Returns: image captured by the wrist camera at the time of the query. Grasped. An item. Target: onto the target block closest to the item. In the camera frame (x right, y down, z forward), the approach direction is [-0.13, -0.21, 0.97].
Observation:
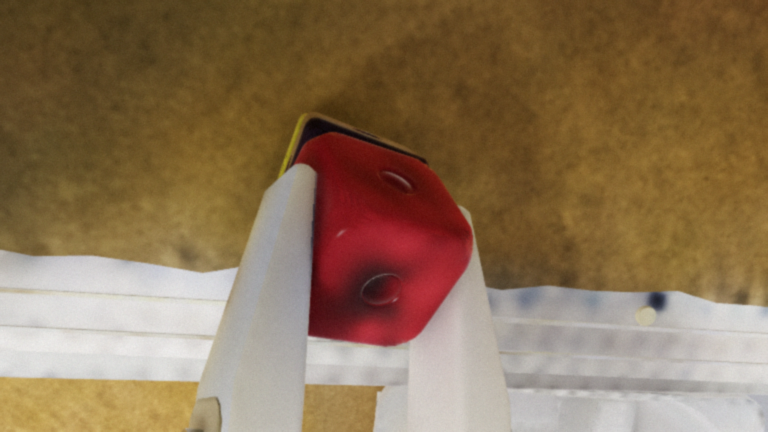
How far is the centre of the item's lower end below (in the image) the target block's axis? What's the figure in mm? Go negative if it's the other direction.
-3.6
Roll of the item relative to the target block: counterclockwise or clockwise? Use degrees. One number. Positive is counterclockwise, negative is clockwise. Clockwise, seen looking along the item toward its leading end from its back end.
-2
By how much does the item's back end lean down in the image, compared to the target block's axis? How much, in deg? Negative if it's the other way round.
25
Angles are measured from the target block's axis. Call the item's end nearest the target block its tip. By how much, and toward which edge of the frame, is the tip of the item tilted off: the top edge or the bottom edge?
25° toward the top edge
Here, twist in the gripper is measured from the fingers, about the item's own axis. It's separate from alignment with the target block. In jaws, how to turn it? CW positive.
-2°
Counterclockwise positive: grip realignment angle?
+2°
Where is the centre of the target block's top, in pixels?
[349, 202]
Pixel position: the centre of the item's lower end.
[345, 197]
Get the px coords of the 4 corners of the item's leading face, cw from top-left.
[312, 121], [431, 161], [371, 259], [257, 234]
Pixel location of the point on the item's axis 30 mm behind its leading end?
[378, 281]
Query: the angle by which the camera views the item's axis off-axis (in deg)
38°
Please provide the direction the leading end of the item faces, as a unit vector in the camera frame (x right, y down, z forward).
[-0.28, -0.59, 0.75]
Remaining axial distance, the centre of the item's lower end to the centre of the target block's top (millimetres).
Hard to tell when looking along the axis: probably 5 to 22 mm. A side view would settle it.
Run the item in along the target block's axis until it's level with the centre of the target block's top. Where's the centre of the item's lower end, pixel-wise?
[342, 189]
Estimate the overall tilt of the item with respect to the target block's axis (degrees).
27°
